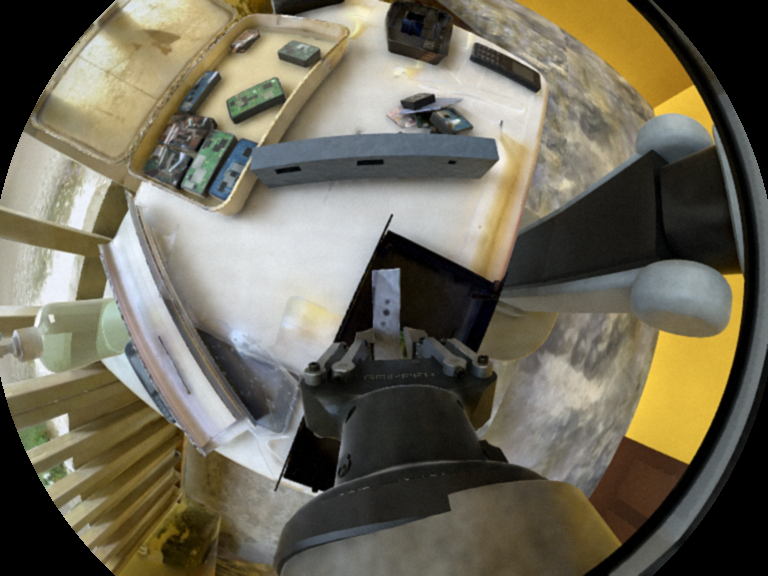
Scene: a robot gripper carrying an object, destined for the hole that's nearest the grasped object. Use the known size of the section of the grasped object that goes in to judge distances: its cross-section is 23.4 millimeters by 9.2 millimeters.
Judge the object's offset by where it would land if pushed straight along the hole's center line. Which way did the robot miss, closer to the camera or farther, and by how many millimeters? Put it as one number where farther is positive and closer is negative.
-6.1 mm
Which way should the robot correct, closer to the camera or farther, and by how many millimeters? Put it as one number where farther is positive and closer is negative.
+6.1 mm
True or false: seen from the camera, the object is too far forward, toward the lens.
True
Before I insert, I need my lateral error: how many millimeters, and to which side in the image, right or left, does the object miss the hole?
8.5 mm, right
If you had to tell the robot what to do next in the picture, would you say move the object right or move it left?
I'd say move it left.
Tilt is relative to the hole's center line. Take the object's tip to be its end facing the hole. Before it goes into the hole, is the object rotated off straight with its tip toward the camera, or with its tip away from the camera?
It's rotated with its tip toward the camera.
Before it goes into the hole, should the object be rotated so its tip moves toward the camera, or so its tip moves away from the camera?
It should be rotated so its tip moves away from the camera.
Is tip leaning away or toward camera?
toward
